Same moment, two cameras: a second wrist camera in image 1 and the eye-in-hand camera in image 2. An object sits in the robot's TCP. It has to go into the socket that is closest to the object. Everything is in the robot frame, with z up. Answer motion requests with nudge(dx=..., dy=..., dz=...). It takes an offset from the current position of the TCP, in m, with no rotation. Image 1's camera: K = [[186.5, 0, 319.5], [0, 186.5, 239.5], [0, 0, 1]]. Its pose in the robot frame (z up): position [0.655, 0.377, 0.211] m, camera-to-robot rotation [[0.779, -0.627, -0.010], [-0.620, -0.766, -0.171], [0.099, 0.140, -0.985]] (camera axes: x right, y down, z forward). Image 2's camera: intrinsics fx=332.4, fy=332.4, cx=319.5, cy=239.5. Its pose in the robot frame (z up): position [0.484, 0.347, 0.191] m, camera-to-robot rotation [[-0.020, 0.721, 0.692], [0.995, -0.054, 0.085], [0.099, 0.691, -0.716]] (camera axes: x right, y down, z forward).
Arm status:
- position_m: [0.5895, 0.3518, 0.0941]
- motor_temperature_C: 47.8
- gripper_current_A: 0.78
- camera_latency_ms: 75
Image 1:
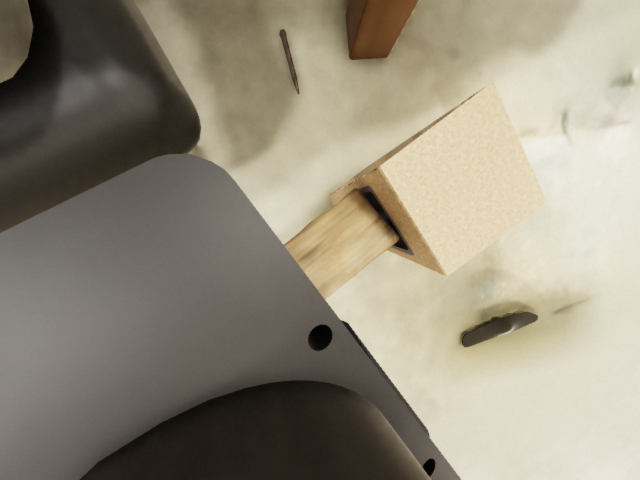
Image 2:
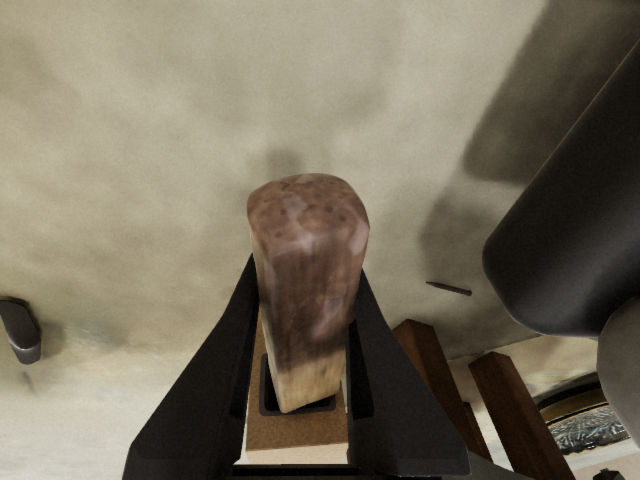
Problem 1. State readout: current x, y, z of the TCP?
[0.5895, 0.3518, 0.0941]
